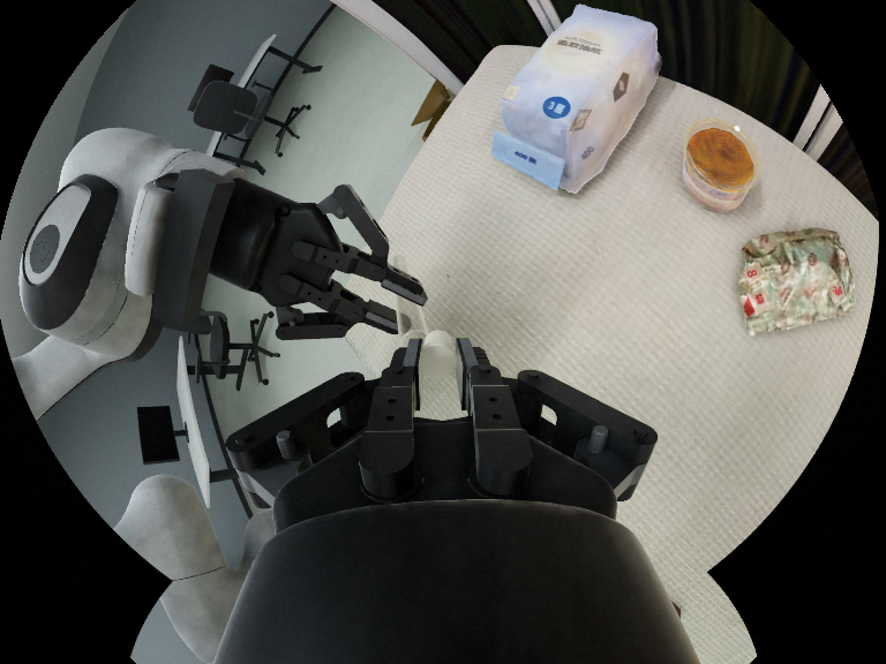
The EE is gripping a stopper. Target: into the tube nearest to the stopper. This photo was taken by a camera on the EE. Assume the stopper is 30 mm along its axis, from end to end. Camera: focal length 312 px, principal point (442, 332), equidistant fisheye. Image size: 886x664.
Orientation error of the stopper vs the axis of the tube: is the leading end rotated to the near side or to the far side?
Far side
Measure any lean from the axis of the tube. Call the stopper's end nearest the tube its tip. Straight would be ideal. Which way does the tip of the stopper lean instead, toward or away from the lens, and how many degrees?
Away from the lens, 13°
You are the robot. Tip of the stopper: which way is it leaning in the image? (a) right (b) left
a
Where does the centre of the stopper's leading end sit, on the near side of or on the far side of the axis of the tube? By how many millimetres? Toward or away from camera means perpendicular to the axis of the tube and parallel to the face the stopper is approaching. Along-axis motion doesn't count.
5.1 mm to the near side
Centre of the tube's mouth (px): (415, 343)
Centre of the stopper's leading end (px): (438, 342)
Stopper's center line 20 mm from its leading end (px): (438, 354)
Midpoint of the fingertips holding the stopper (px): (439, 360)
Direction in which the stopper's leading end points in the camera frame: [-0.03, -0.30, 0.95]
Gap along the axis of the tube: 13.7 mm
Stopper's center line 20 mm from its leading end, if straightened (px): (444, 361)
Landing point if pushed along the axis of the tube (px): (434, 331)
